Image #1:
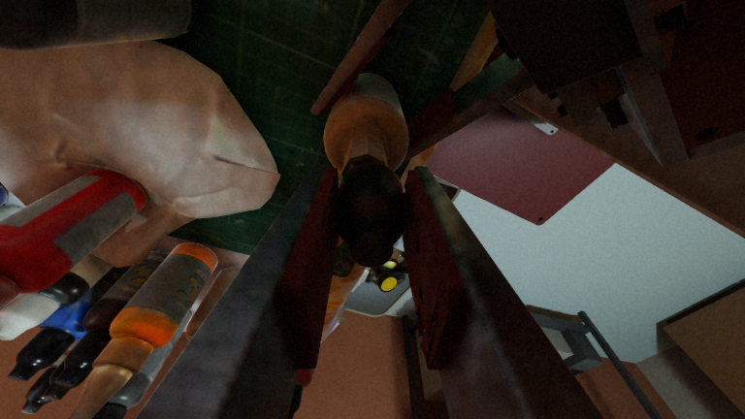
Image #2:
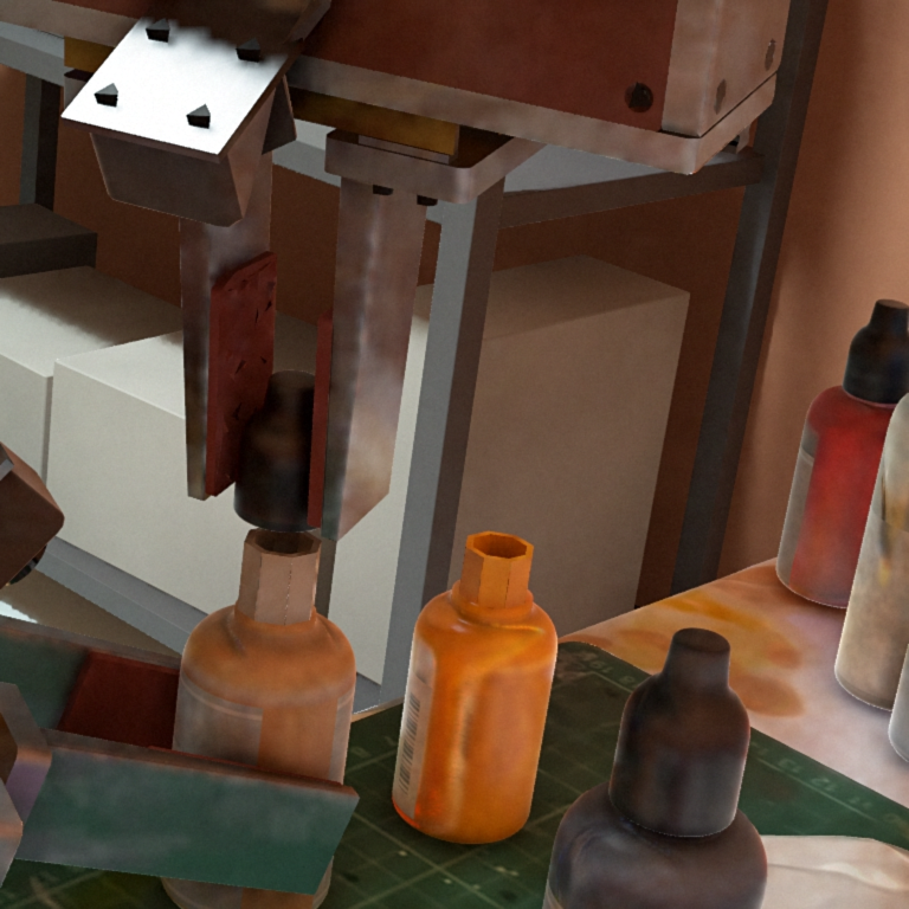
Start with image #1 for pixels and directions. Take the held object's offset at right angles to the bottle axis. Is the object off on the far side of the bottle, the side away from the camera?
Yes
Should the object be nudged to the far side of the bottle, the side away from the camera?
No
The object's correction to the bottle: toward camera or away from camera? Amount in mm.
Toward camera, 2.6 mm.
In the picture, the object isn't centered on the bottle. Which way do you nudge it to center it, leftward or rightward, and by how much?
Leftward, 1.7 mm
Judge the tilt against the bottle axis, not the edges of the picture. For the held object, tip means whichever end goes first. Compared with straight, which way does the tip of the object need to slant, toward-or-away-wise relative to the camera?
Toward the camera
